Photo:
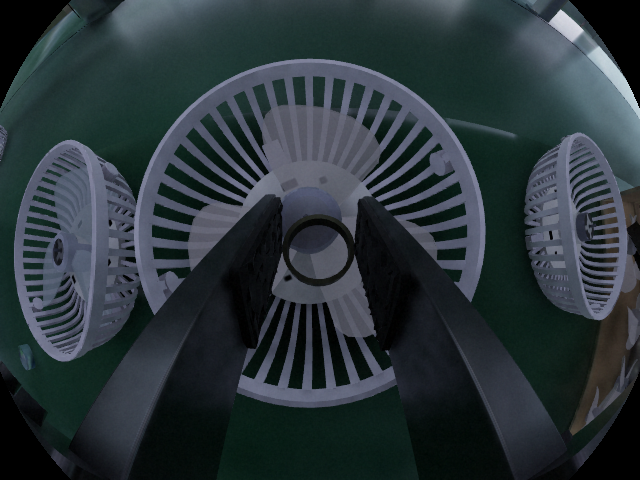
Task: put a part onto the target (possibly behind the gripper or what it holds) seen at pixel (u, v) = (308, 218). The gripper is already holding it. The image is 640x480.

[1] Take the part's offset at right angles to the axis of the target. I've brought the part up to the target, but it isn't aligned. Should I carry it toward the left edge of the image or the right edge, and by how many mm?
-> The left edge, 4.6 mm
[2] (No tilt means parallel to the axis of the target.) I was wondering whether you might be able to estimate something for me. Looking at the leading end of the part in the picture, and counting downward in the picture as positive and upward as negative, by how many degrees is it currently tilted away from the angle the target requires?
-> +13°
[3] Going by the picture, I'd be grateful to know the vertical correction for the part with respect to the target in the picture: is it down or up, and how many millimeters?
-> Up, 15.4 mm
